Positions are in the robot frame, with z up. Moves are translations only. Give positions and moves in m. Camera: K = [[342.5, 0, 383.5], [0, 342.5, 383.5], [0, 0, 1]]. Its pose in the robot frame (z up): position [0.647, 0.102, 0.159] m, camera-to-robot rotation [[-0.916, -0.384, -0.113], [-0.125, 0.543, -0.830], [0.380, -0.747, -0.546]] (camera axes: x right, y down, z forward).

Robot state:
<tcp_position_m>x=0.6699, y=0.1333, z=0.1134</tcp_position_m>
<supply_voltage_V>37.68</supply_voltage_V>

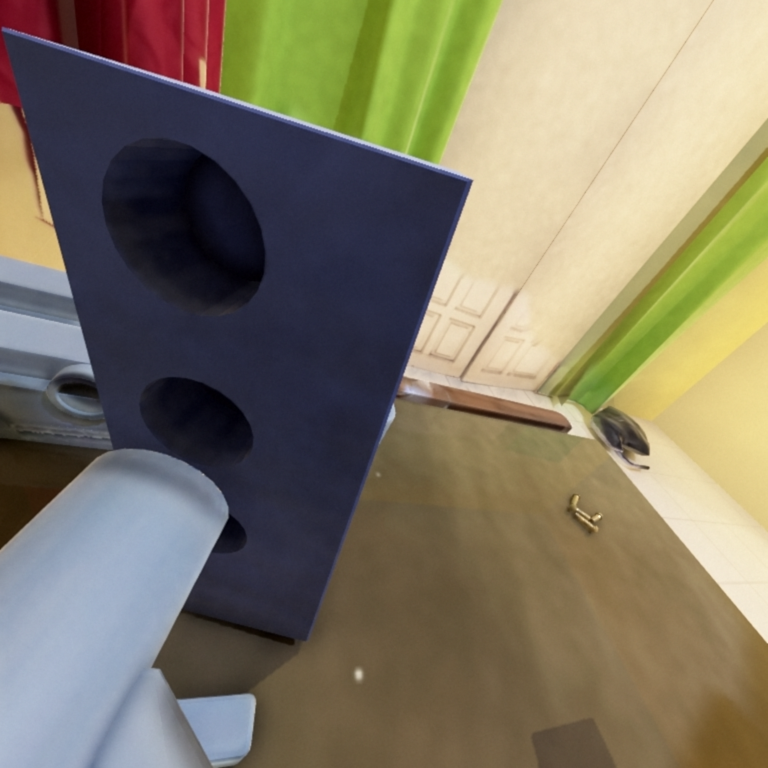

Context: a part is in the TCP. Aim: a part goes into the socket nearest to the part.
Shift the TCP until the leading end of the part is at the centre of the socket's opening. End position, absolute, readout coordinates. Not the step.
x=0.6735, y=0.1172, z=0.1136
